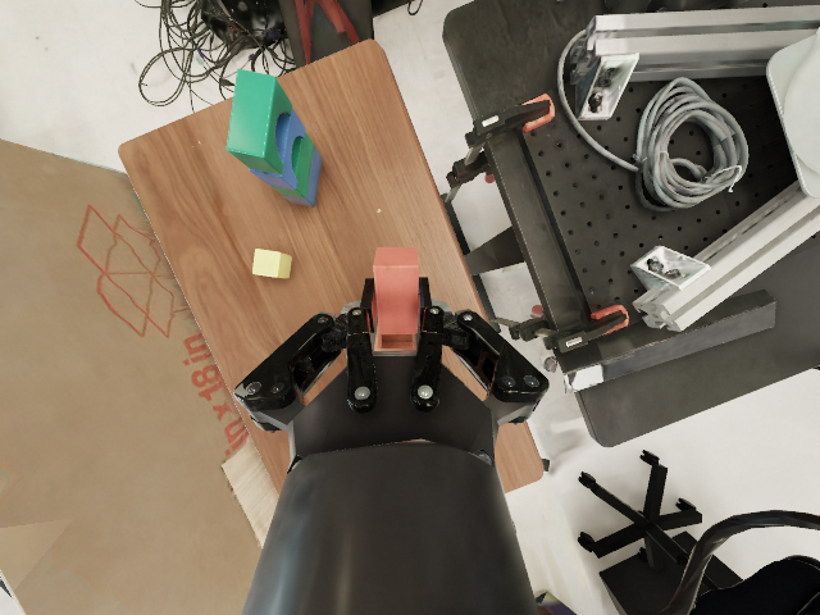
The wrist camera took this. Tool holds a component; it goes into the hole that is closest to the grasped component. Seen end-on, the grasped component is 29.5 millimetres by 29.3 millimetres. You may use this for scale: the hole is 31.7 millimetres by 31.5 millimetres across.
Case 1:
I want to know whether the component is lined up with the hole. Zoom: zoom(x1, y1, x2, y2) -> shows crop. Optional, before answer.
zoom(290, 220, 480, 410)
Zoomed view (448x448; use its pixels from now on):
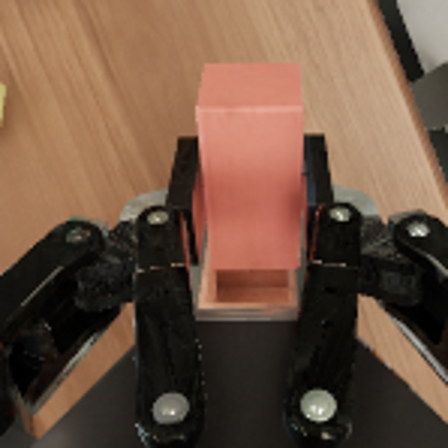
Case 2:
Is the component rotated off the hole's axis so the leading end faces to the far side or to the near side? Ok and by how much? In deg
0°
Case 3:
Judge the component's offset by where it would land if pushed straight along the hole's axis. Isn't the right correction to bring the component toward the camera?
No
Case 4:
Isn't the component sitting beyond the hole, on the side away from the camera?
No
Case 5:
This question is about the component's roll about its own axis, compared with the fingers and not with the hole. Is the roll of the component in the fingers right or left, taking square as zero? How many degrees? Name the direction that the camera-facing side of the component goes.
0°
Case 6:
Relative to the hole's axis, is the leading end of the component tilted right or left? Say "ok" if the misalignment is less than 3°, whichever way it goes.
ok
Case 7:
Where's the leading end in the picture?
(255, 241)
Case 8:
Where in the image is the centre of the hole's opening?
(249, 272)
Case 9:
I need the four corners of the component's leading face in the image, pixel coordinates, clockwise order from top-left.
(215, 215), (295, 214), (299, 270), (210, 272)
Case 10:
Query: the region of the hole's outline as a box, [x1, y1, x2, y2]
[205, 244, 290, 303]
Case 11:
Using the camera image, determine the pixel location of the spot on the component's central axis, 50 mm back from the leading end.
(251, 114)
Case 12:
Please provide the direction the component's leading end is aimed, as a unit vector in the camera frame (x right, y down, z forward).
[-0.01, 0.79, 0.62]
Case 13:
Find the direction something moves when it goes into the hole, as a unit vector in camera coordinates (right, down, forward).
[0.00, 0.79, 0.62]
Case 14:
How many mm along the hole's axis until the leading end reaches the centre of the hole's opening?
25 mm
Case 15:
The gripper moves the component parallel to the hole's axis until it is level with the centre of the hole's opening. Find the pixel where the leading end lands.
(257, 292)
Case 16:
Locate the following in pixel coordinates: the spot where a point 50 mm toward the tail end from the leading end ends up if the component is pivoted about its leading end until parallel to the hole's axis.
(251, 114)
